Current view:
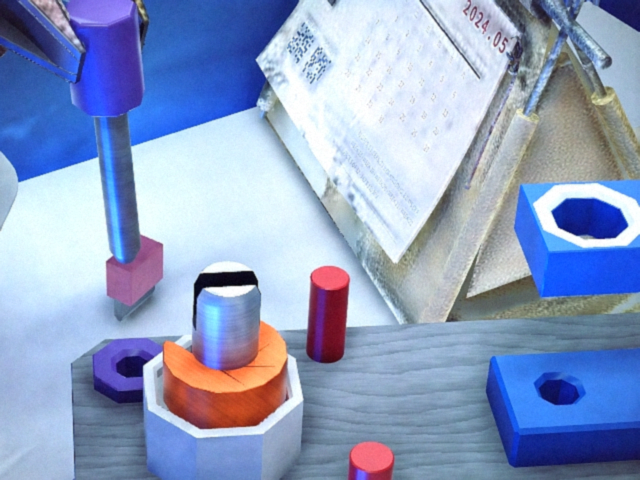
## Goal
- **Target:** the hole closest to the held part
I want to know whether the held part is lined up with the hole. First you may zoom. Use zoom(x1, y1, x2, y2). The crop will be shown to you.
zoom(0, 80, 330, 410)
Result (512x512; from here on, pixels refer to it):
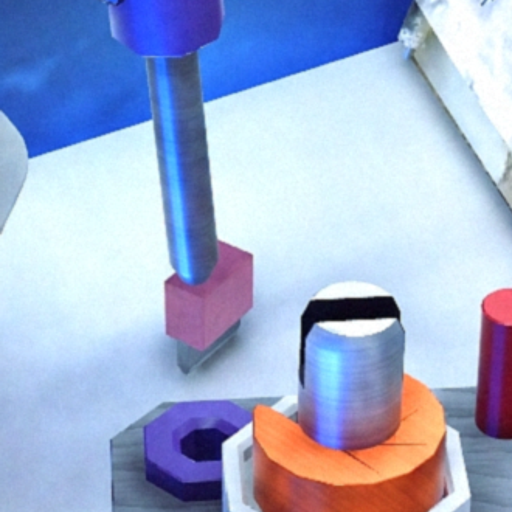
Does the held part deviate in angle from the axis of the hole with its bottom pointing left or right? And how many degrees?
3.8° right
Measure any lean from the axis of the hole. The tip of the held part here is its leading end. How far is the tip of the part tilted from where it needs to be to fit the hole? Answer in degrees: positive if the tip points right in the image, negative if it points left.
+3.8°
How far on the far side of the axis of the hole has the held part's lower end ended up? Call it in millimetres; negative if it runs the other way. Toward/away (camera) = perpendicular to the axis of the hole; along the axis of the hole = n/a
2.4
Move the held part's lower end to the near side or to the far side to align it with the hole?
near side
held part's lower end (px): (196, 277)
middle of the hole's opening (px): (206, 439)
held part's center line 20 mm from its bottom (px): (183, 162)
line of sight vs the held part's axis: 51.9°
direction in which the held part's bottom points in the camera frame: [0.02, 0.79, 0.61]
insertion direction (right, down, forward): [-0.05, 0.80, 0.59]
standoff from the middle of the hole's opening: 27.9 mm
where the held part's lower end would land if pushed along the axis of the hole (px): (199, 428)
